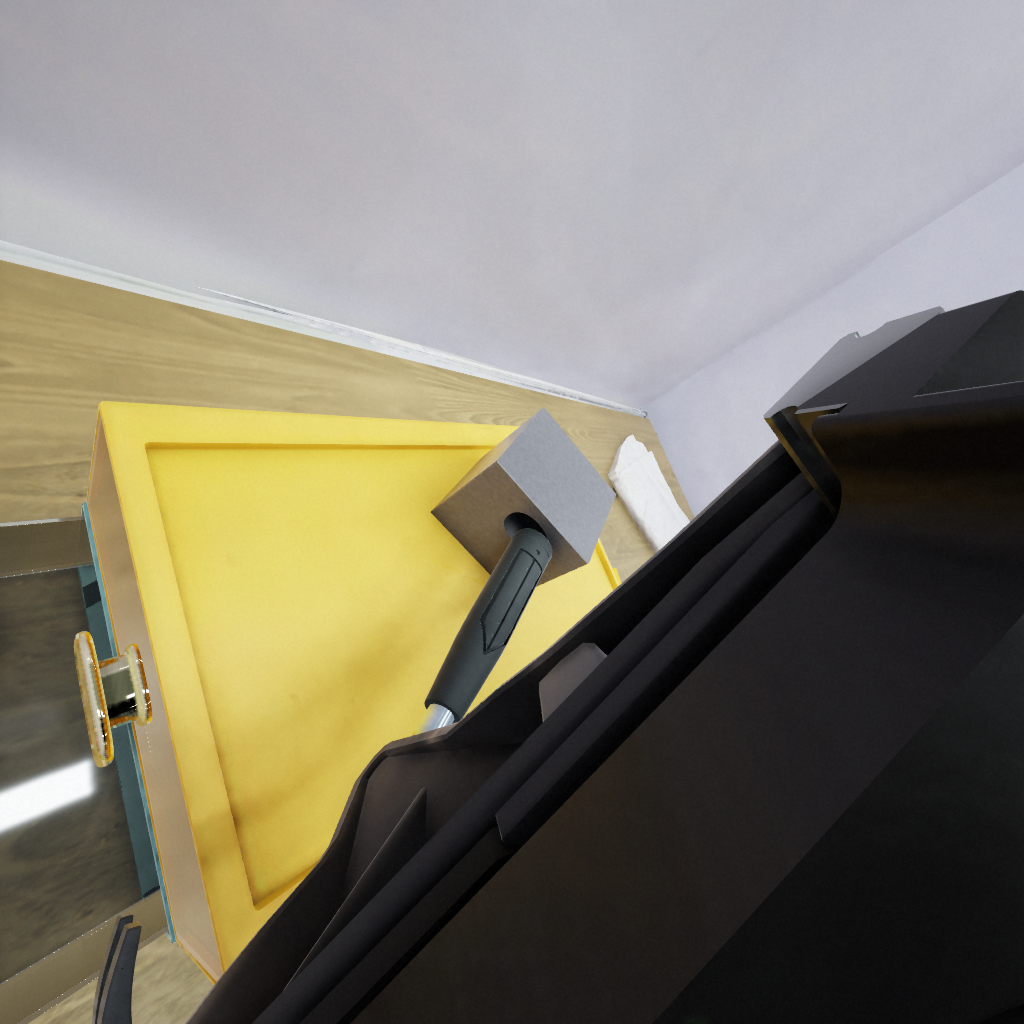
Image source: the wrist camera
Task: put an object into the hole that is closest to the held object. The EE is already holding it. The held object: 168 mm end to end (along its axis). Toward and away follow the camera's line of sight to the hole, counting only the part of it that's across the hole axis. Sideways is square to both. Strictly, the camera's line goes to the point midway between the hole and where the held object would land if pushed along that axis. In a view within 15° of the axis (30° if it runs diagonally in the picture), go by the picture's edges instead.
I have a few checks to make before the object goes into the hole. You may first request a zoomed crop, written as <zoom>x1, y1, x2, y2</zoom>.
<zoom>420, 430, 630, 640</zoom>
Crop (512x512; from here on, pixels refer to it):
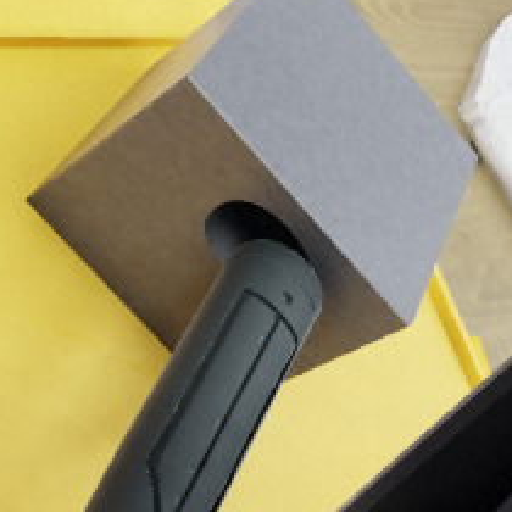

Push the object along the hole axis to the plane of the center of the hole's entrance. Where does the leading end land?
(281, 271)

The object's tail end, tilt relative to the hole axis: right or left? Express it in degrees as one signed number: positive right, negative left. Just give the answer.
0

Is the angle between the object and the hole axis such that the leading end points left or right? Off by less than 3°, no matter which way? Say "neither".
neither

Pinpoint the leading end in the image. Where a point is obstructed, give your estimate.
(279, 274)

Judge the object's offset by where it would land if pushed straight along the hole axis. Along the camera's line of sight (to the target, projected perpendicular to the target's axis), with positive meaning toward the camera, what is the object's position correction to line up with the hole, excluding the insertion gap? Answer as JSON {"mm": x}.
{"mm": 1.5}

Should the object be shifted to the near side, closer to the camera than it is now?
Yes

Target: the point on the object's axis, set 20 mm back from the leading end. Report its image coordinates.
(239, 348)

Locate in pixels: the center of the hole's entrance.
(257, 250)

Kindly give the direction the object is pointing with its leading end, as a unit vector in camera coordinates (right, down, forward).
[0.37, -0.55, 0.75]

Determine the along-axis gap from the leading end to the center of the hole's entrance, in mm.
0.8 mm

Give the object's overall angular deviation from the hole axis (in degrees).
1°

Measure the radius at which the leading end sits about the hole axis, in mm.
5.8 mm
